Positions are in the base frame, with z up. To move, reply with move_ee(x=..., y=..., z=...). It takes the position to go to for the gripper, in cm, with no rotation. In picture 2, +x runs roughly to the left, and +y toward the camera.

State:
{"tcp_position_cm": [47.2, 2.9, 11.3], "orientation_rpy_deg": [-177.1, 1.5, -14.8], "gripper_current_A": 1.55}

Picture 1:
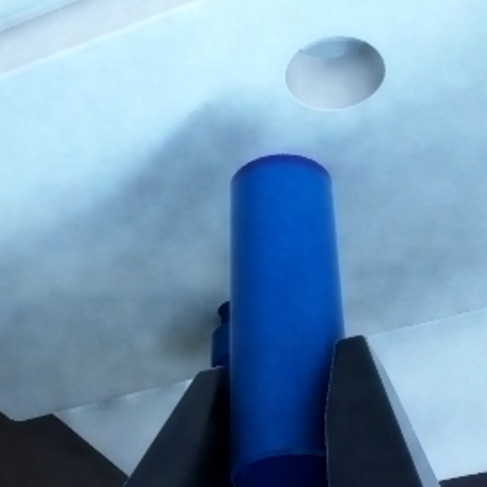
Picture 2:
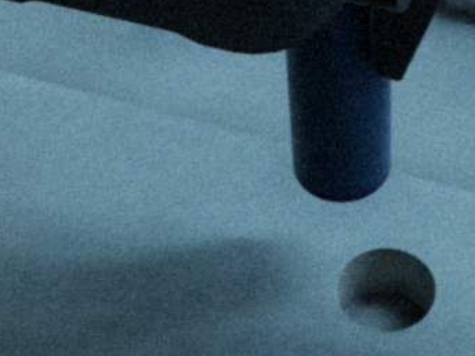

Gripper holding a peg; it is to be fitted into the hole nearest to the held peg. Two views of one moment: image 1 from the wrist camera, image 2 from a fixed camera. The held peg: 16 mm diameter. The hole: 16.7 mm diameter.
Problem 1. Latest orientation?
[-177.1, 1.5, -14.8]
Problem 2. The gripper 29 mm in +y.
move_ee(x=47.2, y=5.8, z=11.3)
